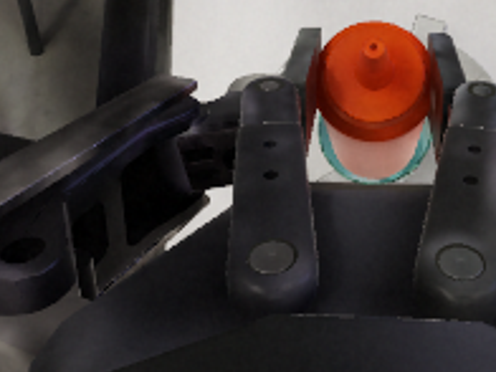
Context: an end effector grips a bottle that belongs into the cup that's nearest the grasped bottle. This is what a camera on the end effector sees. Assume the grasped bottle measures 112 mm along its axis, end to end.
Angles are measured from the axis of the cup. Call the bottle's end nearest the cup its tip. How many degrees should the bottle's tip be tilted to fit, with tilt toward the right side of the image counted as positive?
6°
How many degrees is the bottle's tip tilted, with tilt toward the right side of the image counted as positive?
-6°
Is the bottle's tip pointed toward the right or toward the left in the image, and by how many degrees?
Toward the left, 6°
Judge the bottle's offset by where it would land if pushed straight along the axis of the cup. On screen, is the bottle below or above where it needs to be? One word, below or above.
below
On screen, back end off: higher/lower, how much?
Higher, 2°
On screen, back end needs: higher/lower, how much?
Lower, 2°
